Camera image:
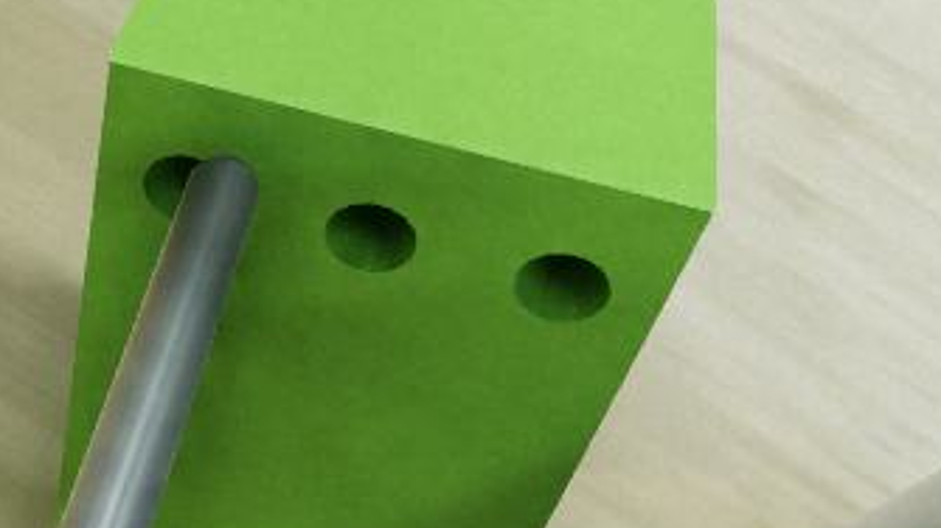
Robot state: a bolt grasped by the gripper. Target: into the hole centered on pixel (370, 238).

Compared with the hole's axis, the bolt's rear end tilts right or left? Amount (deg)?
0 degrees

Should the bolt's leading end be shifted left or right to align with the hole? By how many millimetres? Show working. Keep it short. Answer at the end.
Leading end at [228, 173], hole at [370, 238]
Gap along the axis ≈ 1.1 mm
Pushed straight in, it lands at [232, 161]
Its miss has a component of 153.3 px left
Scale that way ≈ 16.75 px/mm
Offset = 153.3 / 16.75 = 9.2 mm
Answer: right, 9.2 mm

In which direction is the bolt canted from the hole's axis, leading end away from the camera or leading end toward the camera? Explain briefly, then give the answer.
If it were straight, the bolt would be seen about 42° from end-on
It's seen about 45° from end-on
Its rear end leans 45 - 42 = 3° away from the camera, so its leading end points toward the camera
Answer: toward

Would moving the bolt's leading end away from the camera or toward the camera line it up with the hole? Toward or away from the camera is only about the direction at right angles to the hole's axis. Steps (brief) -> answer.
Leading end at [228, 173], hole at [370, 238]
Gap along the axis ≈ 1.1 mm
Pushed straight in, it lands at [232, 161]
Its miss has a component of 37.1 px toward the camera
Scale that way ≈ 12.39 px/mm
Offset = 37.1 / 12.39 = 3.0 mm
Answer: away
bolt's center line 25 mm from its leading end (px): [108, 519]
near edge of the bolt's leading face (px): [234, 148]
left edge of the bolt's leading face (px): [194, 164]
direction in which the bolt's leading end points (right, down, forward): [0.30, -0.71, 0.64]
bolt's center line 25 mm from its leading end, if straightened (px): [114, 503]
